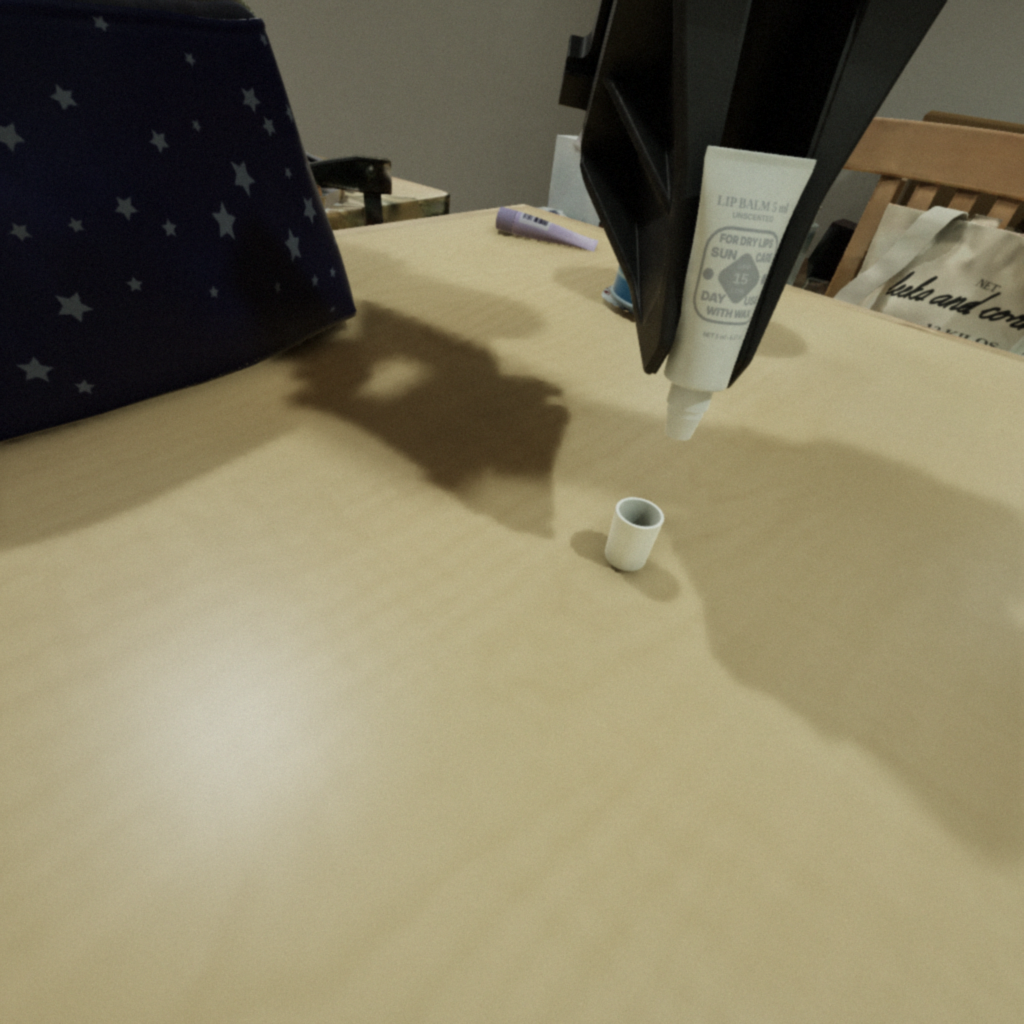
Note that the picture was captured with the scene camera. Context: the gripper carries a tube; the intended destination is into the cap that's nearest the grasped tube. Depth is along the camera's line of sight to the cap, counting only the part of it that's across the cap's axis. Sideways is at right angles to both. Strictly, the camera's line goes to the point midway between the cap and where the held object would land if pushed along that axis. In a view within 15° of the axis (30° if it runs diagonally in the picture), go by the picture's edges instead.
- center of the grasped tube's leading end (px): (677, 436)
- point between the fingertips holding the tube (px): (699, 368)
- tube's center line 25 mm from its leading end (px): (705, 343)
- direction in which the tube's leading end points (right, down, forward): [-0.12, 0.82, 0.55]
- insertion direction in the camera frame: [-0.11, 0.77, 0.63]
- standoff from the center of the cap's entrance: 31 mm
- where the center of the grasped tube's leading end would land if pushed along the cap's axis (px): (646, 524)
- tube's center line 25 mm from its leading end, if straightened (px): (707, 346)
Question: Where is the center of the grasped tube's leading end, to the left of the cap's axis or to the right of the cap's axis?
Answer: right
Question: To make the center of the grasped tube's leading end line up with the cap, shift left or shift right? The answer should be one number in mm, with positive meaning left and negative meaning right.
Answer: 3
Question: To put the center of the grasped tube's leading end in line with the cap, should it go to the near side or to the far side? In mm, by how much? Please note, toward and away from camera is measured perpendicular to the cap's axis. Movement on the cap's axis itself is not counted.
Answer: 5 mm to the far side
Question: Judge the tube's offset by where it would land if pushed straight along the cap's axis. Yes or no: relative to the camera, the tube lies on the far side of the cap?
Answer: No
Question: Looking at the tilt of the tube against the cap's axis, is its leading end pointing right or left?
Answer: right
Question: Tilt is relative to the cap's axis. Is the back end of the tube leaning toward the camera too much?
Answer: No
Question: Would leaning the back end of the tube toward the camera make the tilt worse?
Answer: No
